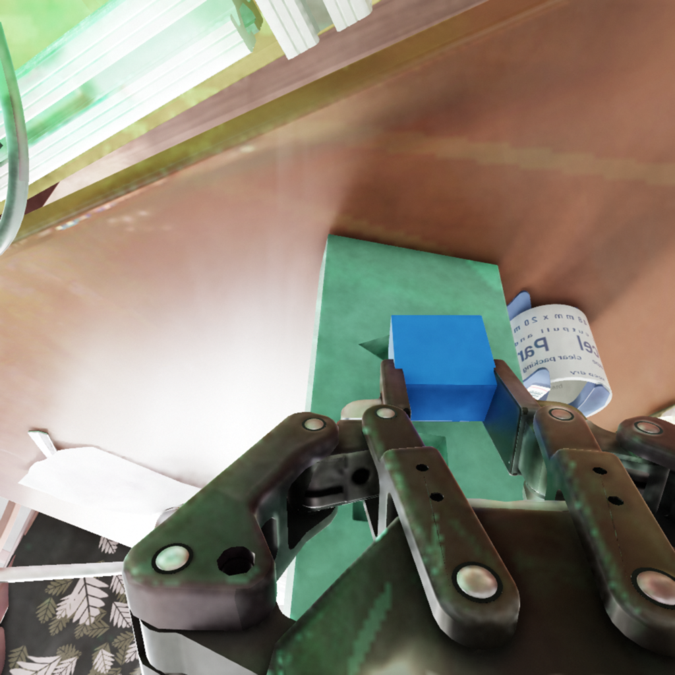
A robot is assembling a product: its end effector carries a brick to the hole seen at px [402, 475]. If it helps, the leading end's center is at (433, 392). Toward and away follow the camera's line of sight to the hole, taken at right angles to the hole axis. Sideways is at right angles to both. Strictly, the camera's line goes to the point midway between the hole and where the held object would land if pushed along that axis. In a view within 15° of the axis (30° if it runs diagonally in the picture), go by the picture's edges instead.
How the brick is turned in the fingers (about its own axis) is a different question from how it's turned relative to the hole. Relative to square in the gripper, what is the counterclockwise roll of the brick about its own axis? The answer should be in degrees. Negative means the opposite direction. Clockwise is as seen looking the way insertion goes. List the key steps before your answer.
Across its leading end, its midline runs from (395, 391) to (471, 392)
Square in the fingers, that would run from (395, 392) to (471, 392)
So it's rolled about 0°
Final answer: 0

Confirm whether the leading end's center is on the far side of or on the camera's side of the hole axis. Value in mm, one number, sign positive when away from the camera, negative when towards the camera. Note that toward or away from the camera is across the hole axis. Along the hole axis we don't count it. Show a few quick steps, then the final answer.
Leading end at (433, 392), hole at (402, 475)
Gap along the axis ≈ 22.6 mm
Pushed straight in, it lands at (414, 421)
Its miss has a component of 50.3 px away from the camera
Scale that way ≈ 2.22 px/mm
Offset = 50.3 / 2.22 = 22.7 mm
Final answer: +22.7

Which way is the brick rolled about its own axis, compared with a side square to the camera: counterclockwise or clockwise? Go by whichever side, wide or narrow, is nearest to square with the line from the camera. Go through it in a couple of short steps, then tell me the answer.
Across its leading end, its midline runs from (395, 391) to (471, 392)
Square to the camera, that would run from (396, 384) to (471, 400)
So it's rolled about 15° counterclockwise
Final answer: Counterclockwise

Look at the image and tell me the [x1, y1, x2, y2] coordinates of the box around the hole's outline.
[352, 424, 454, 531]

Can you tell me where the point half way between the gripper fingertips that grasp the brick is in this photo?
(438, 382)

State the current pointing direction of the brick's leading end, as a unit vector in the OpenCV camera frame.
[0.02, 0.71, 0.71]

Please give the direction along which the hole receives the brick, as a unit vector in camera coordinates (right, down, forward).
[-0.19, 0.60, 0.78]

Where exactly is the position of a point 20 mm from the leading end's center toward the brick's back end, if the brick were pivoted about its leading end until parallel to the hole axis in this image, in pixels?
(453, 361)

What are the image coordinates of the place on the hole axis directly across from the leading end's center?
(422, 449)
